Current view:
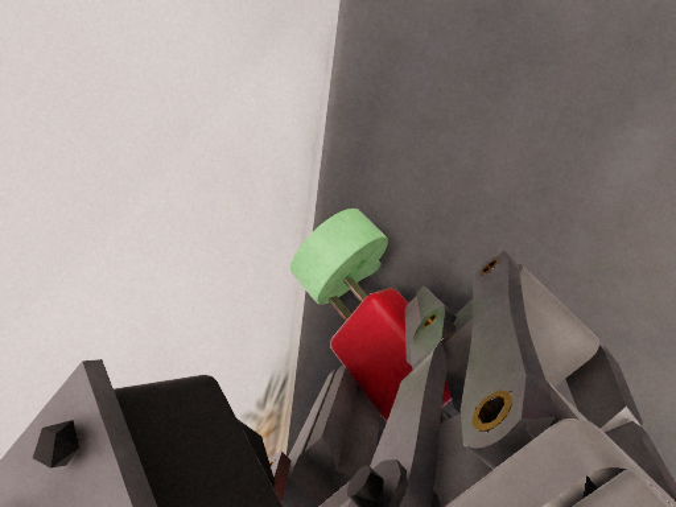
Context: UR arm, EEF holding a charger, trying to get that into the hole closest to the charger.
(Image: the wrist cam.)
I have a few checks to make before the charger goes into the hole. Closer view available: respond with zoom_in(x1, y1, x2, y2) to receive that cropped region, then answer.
zoom_in(260, 220, 420, 380)
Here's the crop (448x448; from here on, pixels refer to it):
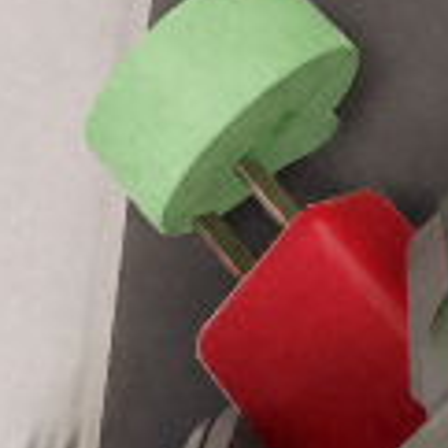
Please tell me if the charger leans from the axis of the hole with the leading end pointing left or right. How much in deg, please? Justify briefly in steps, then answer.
Leading end at [222, 189]
30 mm back along its center line: [345, 333]
If it were straight, that would be at [350, 330]
The difference has a component of 5.3 px left
At about 6.58 px/mm, that's 5.3 / 6.58 = 0.8 mm
Its tail end leans asin(0.8 / 30) = 2° that way, so its leading end points right
Answer: 2° right
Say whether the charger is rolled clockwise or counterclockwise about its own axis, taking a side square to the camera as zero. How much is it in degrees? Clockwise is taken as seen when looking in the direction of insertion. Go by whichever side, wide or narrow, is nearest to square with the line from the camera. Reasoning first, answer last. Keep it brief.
Across its leading end, its midline runs from [199, 219] to [246, 159]
Square to the camera, that would run from [189, 218] to [255, 161]
So it's rolled about 32° counterclockwise
Answer: 32° counterclockwise
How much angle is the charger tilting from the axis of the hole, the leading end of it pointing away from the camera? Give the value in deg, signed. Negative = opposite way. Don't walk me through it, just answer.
+4
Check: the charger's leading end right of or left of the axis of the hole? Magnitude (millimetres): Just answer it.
9.9 mm left
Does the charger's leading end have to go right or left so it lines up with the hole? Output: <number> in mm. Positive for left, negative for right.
-9.9
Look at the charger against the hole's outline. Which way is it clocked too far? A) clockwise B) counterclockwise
B
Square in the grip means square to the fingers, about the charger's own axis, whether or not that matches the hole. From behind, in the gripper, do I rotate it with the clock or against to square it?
with
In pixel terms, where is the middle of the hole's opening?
[262, 144]
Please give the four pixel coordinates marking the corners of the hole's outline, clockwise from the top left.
[284, 110], [301, 110], [241, 176], [223, 179]
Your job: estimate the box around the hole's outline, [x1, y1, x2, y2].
[223, 110, 301, 179]
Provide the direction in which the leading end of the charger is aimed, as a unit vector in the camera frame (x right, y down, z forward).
[-0.62, -0.69, 0.38]
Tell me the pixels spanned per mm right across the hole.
6.0
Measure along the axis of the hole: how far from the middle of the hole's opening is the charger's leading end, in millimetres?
1.8 mm
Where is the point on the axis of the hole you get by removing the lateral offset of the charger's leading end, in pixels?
[269, 152]
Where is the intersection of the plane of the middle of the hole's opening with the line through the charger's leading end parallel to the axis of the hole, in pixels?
[215, 181]
